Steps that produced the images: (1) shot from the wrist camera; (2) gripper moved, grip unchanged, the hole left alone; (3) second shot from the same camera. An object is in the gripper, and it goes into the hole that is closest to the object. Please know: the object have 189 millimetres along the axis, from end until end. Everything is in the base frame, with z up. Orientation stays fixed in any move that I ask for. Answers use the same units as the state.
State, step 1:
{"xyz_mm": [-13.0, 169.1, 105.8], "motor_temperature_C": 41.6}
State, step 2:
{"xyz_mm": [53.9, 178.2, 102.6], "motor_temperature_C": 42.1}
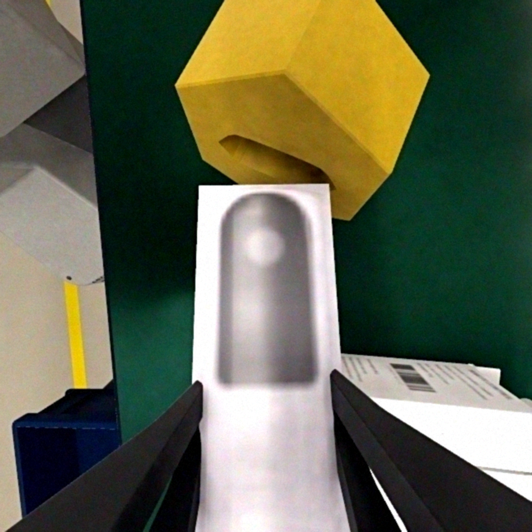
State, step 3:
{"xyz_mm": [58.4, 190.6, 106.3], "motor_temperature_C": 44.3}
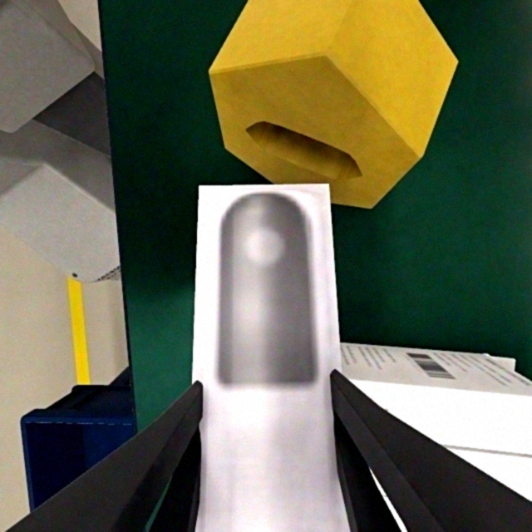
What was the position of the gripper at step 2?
[53.9, 178.2, 102.6]
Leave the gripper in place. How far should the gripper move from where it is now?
[0.0, 0.0, 0.0]
